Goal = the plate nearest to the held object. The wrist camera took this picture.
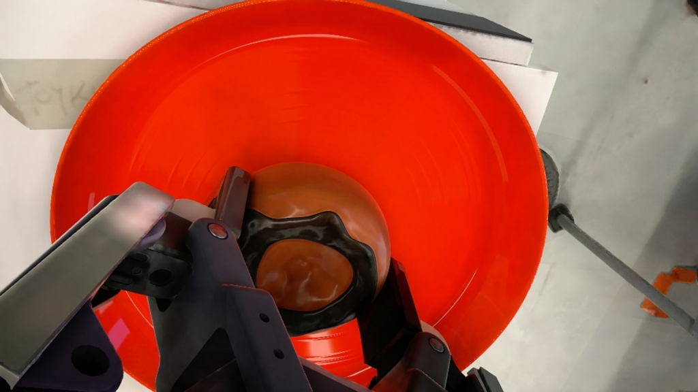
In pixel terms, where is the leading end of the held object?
(299, 238)

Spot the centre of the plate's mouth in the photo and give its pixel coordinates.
(310, 253)

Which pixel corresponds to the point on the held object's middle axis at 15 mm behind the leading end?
(302, 262)

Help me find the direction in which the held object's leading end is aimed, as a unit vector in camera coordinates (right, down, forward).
[-0.13, -0.44, 0.89]

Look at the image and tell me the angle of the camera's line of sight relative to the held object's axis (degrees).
31

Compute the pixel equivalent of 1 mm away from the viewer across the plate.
2.3

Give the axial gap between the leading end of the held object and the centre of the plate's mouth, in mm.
7

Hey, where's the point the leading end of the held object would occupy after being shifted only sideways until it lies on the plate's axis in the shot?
(311, 264)

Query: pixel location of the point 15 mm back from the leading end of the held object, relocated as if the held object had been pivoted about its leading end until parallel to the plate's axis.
(301, 262)

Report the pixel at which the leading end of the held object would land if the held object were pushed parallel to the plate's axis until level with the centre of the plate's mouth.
(298, 228)

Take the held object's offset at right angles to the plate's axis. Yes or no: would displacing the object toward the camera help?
No

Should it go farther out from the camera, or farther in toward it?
Farther out from the camera, 11 mm.

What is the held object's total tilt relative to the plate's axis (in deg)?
0
